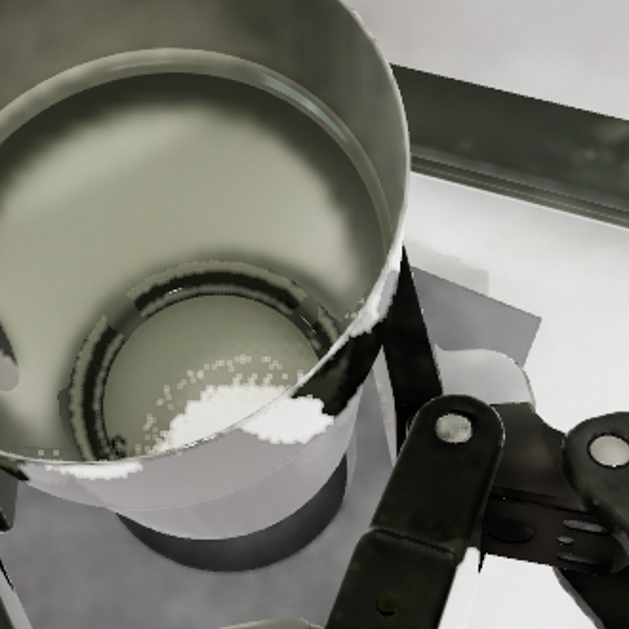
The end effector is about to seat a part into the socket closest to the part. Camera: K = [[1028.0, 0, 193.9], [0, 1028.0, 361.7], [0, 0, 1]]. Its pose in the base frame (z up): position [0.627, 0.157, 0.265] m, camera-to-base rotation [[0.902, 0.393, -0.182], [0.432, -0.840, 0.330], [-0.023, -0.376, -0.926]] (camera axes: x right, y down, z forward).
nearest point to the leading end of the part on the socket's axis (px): (226, 396)

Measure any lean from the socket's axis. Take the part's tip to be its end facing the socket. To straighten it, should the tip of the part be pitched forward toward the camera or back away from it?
The tip should be pitched forward toward the camera.

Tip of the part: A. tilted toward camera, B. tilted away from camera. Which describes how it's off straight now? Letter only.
B
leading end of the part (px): (213, 400)

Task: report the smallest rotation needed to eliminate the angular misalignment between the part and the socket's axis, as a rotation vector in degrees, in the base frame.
[-7, 5, 0]
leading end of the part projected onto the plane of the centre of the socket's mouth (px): (214, 445)
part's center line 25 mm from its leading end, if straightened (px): (213, 353)
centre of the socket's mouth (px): (225, 441)
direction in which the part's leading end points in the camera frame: [0.15, 0.30, 0.94]

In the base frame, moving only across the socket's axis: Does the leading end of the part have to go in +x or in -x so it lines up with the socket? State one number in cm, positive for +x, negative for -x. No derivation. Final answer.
0.19

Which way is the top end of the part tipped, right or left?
It's tipped left.

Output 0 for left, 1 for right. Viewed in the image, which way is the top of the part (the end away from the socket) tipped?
0

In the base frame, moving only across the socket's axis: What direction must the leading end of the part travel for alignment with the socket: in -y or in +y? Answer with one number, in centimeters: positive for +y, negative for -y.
0.18

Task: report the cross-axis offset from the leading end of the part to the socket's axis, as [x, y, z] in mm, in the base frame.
[1.9, 1.8, 0.0]
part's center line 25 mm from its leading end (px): (195, 363)
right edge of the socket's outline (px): (356, 441)

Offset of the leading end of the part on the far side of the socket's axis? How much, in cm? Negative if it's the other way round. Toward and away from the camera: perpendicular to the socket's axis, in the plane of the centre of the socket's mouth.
-0.08
